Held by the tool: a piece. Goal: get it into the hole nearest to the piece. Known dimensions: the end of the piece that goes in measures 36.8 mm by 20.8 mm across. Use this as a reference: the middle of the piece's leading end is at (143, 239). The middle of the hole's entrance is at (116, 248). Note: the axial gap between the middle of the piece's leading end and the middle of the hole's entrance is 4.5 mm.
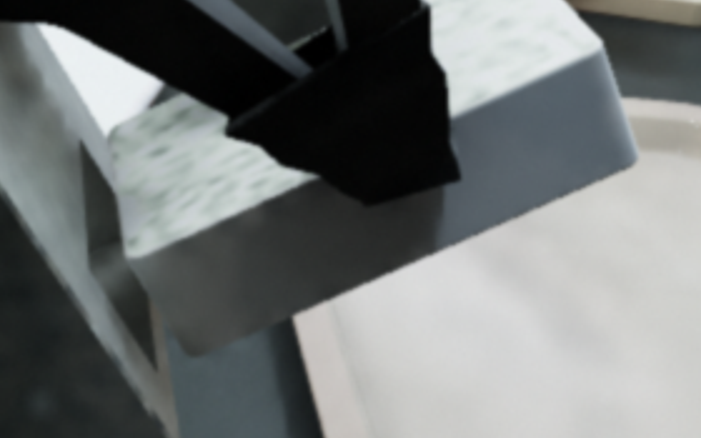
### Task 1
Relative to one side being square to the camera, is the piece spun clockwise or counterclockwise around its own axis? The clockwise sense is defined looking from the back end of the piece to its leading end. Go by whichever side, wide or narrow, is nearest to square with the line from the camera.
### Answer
counterclockwise
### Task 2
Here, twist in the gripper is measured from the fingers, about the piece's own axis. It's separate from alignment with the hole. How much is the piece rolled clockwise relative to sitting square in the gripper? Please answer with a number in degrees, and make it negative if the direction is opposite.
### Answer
-2
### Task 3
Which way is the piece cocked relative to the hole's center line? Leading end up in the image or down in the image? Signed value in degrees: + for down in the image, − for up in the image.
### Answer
-1
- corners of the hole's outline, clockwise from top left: (79, 136), (138, 231), (158, 375), (89, 270)
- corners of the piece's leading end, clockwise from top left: (104, 128), (159, 220), (187, 363), (124, 263)
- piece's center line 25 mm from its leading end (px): (291, 171)
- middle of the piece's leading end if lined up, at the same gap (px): (142, 236)
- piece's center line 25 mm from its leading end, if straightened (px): (290, 170)
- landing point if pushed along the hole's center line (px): (117, 251)
